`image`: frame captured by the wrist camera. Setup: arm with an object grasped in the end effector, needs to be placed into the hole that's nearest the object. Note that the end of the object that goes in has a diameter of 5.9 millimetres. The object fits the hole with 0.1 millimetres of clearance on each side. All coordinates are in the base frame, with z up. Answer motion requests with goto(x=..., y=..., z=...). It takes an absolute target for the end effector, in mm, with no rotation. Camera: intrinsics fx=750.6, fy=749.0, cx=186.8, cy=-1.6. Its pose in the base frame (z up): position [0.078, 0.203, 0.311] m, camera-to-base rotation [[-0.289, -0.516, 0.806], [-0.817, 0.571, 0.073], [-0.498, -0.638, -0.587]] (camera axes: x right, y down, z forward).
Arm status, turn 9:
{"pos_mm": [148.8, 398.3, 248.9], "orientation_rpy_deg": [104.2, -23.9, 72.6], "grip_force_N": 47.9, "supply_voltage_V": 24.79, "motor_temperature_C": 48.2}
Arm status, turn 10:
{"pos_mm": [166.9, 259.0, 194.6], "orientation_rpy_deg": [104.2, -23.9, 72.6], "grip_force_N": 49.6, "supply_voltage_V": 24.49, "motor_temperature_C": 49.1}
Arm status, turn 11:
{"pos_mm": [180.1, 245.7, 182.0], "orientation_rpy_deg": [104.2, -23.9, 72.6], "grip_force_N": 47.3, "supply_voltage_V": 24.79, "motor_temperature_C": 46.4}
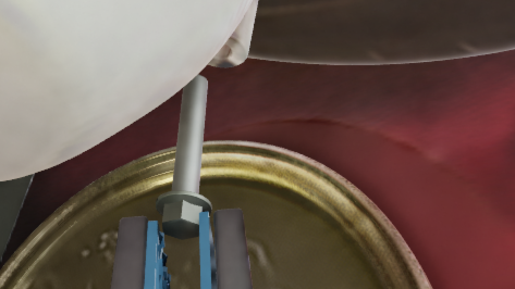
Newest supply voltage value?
24.79 V
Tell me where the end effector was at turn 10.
[166.9, 259.0, 194.6]
